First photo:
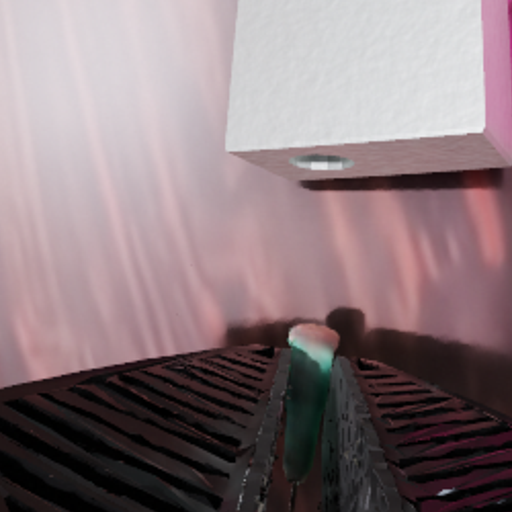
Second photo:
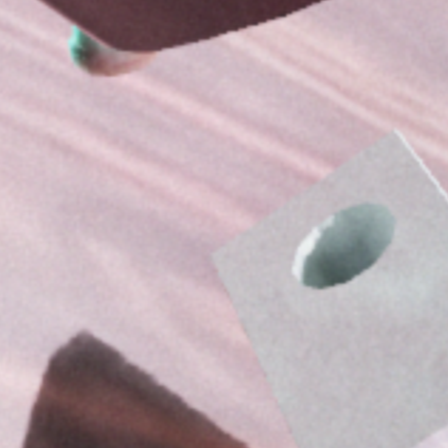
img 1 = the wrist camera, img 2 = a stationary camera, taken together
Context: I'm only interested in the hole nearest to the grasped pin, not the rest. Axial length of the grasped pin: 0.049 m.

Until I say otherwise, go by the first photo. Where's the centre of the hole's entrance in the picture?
(321, 162)

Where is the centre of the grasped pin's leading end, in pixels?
(314, 335)

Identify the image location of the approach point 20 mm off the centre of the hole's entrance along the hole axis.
(315, 311)

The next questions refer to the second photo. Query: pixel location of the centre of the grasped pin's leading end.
(116, 51)

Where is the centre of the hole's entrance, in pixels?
(343, 245)

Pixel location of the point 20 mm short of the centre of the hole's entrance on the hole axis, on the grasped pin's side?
(200, 56)

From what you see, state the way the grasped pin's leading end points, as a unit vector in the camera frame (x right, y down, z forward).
[0.18, 0.87, 0.47]

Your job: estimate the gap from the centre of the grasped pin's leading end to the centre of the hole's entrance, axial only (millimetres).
23.1 mm

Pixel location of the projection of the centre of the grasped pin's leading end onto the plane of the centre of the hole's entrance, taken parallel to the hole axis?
(282, 266)

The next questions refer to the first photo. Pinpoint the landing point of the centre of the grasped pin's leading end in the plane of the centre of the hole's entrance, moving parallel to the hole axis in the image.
(321, 171)

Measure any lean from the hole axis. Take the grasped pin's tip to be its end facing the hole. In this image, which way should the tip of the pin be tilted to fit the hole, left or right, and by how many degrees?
Left, 4 degrees

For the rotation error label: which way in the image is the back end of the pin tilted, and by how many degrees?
Left, 4°

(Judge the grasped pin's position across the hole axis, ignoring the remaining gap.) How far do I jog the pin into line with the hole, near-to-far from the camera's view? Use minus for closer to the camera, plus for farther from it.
-5.4 mm

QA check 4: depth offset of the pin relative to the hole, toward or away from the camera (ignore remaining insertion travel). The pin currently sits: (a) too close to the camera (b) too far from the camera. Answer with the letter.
b

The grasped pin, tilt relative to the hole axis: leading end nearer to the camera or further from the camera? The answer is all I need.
further

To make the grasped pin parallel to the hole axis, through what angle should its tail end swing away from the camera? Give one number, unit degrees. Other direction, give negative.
26
